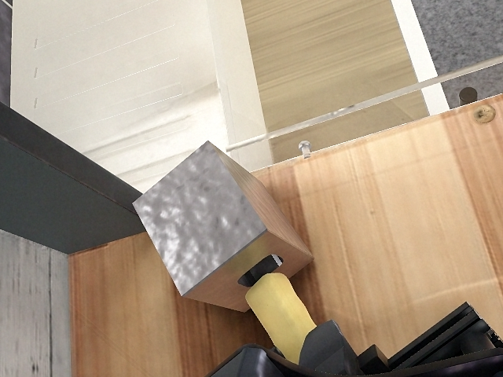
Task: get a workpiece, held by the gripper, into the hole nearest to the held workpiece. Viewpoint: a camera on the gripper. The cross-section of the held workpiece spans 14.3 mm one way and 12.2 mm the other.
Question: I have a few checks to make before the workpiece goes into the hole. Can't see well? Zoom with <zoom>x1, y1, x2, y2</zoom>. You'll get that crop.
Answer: <zoom>210, 247, 340, 377</zoom>
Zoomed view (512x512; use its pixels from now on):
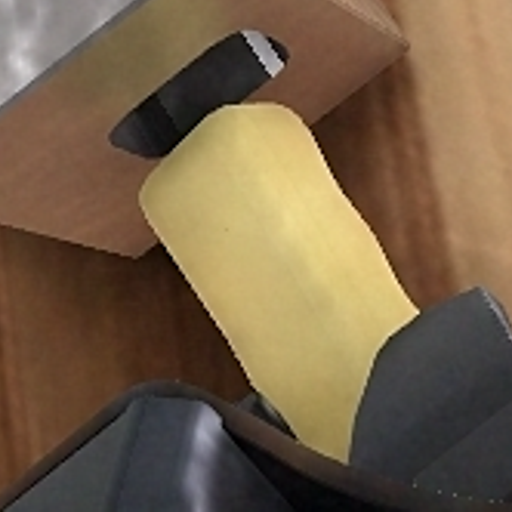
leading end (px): (205, 140)
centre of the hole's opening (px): (199, 96)
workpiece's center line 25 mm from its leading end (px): (362, 384)
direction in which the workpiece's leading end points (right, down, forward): [-0.51, -0.73, 0.46]
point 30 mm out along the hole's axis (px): (383, 387)
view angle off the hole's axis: 68.8 degrees
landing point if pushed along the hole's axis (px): (183, 105)
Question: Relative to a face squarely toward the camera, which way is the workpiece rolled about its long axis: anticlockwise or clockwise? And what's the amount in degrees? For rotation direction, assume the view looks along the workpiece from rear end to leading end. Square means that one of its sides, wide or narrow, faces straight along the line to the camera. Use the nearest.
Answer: anticlockwise, 33.8 degrees
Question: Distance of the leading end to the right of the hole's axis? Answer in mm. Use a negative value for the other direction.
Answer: -2
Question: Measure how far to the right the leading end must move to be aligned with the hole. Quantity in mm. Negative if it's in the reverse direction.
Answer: 2
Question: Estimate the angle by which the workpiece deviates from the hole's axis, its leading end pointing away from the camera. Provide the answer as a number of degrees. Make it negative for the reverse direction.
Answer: -1.2
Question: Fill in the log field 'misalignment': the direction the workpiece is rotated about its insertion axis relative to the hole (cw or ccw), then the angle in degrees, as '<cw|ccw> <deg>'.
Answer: ccw 19.7
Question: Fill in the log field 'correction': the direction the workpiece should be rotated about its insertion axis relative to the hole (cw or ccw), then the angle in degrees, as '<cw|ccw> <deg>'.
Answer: cw 19.7
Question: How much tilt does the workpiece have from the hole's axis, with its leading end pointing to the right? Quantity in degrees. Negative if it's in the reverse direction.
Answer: -0.8
